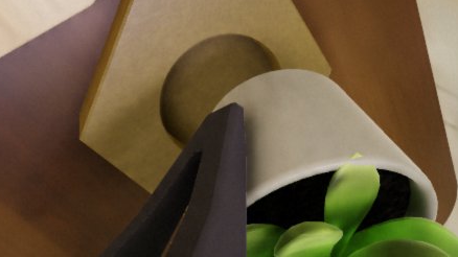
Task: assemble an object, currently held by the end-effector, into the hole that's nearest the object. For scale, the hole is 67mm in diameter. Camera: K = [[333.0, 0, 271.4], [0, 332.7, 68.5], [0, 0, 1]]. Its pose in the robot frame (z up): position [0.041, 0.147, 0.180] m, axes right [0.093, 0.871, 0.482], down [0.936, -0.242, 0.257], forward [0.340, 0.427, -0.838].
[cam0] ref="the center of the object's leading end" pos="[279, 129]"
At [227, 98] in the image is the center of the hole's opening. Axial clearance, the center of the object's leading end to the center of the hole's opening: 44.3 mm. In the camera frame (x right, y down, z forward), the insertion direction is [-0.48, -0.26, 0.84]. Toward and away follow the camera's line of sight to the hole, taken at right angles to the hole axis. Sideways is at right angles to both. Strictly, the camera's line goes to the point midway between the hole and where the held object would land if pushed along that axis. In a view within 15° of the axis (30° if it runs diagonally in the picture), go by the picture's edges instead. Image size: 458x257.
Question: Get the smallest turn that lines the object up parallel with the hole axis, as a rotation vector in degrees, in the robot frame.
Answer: [-17, -13, 0]

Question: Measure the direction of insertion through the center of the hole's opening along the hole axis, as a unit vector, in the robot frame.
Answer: [0.00, 0.00, -1.00]

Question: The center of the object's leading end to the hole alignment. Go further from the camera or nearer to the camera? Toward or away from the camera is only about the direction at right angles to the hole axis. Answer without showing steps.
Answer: nearer

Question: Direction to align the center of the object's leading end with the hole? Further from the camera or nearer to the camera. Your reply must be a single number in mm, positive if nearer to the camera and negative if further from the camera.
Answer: 2

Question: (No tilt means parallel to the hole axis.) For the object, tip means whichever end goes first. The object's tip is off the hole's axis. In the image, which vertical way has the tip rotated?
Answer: Up

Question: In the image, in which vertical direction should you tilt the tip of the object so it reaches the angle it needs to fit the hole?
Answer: Down

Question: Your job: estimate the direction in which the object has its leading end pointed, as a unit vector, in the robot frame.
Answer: [-0.22, 0.29, -0.93]

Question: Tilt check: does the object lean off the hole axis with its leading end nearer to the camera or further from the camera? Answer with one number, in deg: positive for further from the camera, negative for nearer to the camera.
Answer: 0
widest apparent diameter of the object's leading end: 146 px
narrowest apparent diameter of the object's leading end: 107 px
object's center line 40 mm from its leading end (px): [310, 217]
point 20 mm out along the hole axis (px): [243, 113]
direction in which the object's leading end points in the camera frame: [-0.22, -0.51, 0.83]
